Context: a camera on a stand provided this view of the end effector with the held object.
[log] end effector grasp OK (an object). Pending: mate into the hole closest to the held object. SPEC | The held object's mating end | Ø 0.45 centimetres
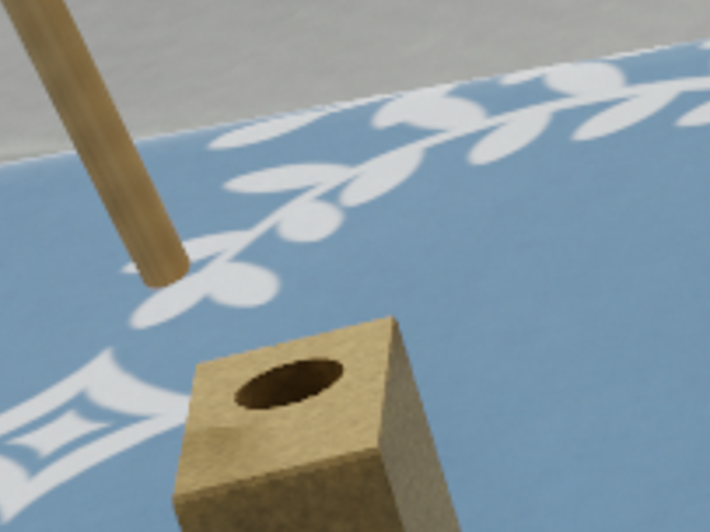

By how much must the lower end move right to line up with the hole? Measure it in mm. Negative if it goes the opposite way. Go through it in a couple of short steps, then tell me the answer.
Lower end at (169, 277), hole at (289, 383)
Gap along the axis ≈ 12.8 mm
Pushed straight in, it lands at (214, 421)
Its miss has a component of 82.1 px left
Scale that way ≈ 12.43 px/mm
Offset = 82.1 / 12.43 = 6.6 mm
Answer: +6.6
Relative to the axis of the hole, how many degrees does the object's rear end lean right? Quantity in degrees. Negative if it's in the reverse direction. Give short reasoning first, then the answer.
Lower end at (169, 277)
10 mm back along its center line: (117, 172)
If it were straight, that would be at (134, 164)
The difference has a component of 18.2 px left
At about 12.62 px/mm, that's 18.2 / 12.62 = 1.4 mm
Its rear end leans asin(1.4 / 10) = 8° that way, so its lower end points right
Answer: -8
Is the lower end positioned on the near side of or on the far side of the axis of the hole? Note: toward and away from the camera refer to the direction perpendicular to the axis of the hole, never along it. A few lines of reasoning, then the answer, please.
Lower end at (169, 277), hole at (289, 383)
Gap along the axis ≈ 12.8 mm
Pushed straight in, it lands at (214, 421)
Its miss has a component of 13.3 px to the near side
Scale that way ≈ 4.41 px/mm
Offset = 13.3 / 4.41 = 3.0 mm
Answer: near side
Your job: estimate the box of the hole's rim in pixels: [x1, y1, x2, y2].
[234, 358, 344, 409]
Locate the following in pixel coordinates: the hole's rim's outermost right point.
(343, 366)
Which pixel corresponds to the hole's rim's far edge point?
(283, 364)
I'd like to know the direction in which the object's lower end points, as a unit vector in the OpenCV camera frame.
[0.41, 0.83, 0.37]
